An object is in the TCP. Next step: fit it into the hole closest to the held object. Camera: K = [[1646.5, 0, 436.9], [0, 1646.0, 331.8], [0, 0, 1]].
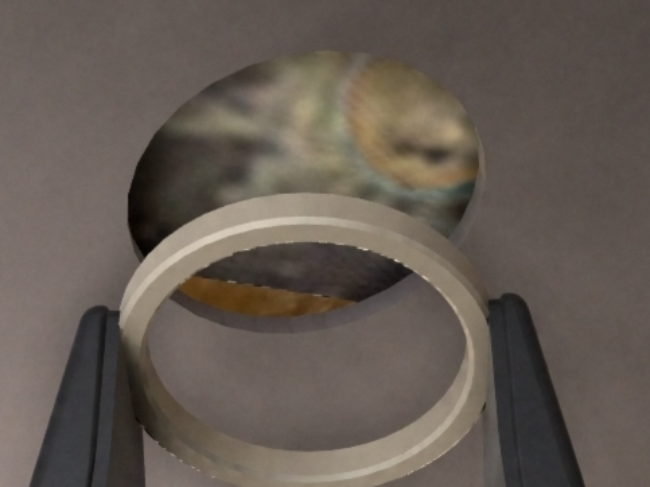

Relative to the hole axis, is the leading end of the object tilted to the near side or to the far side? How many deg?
far side, 4°

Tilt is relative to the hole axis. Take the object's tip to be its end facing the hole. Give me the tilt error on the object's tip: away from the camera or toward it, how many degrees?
Away from the camera, 4°

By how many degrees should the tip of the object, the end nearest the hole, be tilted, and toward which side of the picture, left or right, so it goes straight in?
10° to the left
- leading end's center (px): (308,340)
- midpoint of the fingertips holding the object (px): (316,341)
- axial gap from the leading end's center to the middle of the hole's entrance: 12 mm
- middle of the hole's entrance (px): (310,202)

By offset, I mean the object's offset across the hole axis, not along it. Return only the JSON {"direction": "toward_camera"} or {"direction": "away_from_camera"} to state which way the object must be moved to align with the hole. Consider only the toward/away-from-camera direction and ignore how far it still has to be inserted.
{"direction": "toward_camera"}
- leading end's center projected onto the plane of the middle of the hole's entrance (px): (282,242)
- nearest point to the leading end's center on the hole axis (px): (338,299)
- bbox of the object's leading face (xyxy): [117, 192, 495, 468]
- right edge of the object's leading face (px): (494,313)
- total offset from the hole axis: 5 mm
